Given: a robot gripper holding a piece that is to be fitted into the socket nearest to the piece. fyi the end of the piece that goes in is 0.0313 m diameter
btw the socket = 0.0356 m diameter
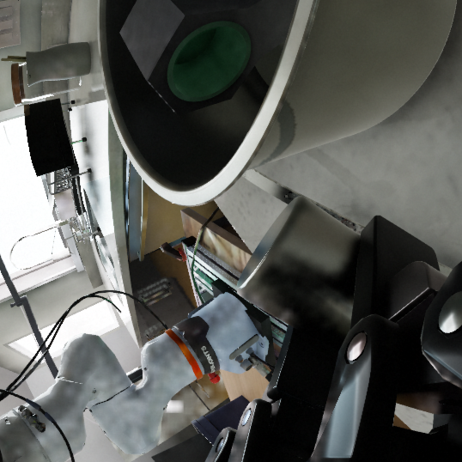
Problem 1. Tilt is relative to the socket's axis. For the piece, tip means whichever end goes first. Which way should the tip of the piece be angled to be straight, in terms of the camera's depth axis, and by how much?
Away from the camera, 22.6°
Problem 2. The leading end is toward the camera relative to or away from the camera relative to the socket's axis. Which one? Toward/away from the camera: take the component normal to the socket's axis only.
toward
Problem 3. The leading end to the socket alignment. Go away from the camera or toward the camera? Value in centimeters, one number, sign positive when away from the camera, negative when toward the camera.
1.7
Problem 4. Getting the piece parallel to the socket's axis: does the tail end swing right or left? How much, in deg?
left, 15.3 degrees
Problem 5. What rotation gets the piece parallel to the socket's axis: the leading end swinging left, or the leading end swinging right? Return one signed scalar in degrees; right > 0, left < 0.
15.3
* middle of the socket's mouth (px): (211, 63)
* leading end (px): (265, 242)
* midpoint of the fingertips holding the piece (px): (358, 278)
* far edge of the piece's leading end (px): (263, 236)
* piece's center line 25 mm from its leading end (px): (341, 289)
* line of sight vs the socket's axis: 44.6 degrees
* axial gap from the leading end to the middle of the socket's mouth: 7.9 cm
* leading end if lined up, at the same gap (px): (333, 201)
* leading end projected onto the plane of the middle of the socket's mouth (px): (149, 74)
